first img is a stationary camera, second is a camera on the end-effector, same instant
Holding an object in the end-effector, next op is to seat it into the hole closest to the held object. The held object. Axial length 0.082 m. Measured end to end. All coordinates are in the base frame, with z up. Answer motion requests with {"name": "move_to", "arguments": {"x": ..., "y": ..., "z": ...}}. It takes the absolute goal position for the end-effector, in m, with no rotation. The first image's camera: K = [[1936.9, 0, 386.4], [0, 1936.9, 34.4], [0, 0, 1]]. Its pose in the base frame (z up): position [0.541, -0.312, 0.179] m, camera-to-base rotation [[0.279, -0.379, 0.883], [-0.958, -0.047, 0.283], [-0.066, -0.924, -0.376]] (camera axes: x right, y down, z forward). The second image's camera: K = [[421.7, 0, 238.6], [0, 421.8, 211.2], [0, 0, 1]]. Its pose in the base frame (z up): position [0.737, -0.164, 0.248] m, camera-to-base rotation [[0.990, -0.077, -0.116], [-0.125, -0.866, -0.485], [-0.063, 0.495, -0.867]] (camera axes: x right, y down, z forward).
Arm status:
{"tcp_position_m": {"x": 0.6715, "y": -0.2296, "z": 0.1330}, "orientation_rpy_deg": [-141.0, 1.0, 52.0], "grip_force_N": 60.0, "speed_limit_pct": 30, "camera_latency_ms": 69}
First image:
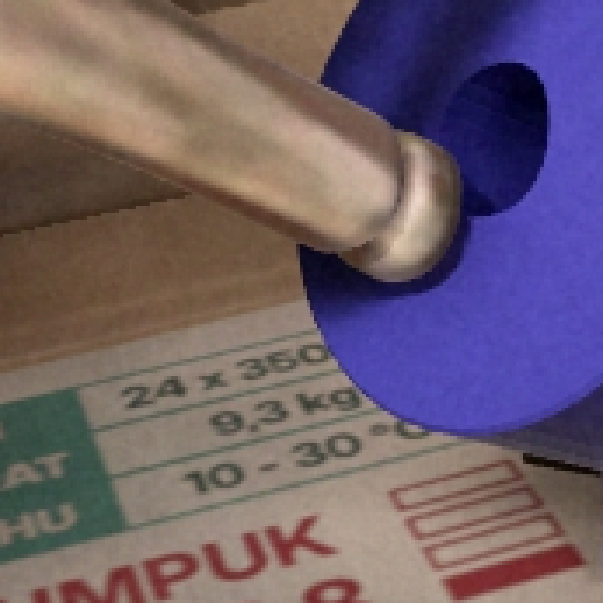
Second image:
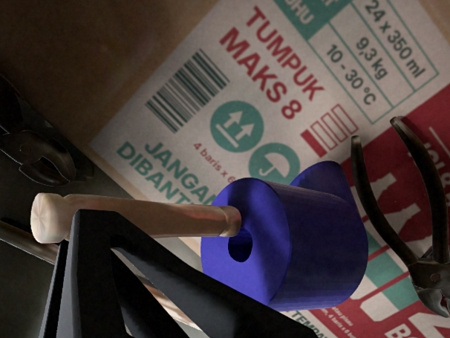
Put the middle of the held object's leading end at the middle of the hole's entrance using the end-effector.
{"name": "move_to", "arguments": {"x": 0.6752, "y": -0.2375, "z": 0.1404}}
